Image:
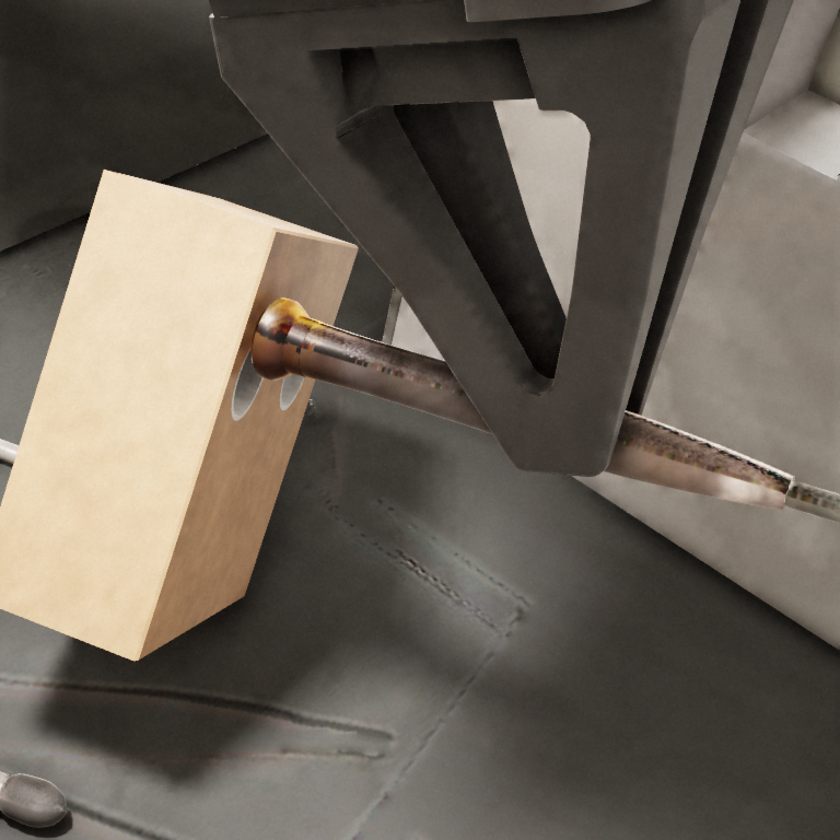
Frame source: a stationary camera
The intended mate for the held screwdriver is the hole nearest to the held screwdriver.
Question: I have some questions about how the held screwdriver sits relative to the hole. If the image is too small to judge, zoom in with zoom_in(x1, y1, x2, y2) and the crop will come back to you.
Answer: zoom_in(150, 170, 510, 530)
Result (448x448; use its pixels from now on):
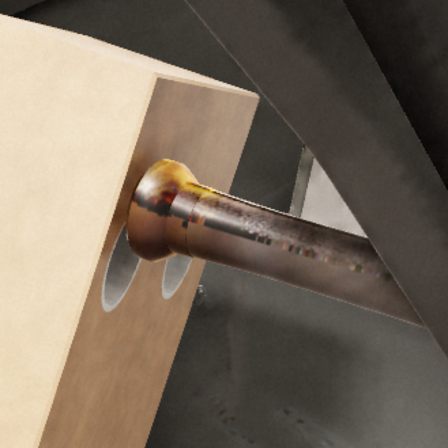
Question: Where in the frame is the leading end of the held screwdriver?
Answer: (146, 206)
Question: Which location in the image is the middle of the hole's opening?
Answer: (126, 255)
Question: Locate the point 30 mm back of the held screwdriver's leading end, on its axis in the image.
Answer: (348, 267)
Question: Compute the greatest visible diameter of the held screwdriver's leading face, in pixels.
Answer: 102 px
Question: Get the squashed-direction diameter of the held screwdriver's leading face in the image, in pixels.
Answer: 47 px
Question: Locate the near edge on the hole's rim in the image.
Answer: (113, 251)
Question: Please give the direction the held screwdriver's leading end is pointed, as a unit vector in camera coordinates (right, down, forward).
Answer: [-0.89, -0.28, 0.36]
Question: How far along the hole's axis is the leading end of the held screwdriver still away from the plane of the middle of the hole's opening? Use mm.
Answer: 2 mm
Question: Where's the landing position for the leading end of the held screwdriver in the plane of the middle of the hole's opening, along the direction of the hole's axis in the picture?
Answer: (135, 202)
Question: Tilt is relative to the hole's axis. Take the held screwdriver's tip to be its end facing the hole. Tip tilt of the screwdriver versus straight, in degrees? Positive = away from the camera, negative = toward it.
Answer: +13°
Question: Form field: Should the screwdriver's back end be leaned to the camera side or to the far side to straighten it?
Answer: The back end should be leaned 13° to the far side.
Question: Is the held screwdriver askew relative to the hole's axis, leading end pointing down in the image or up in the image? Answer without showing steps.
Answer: down
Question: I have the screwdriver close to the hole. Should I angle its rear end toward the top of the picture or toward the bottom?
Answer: Bottom
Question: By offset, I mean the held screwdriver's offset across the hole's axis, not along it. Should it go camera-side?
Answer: No.
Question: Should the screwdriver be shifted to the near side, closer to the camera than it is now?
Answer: No
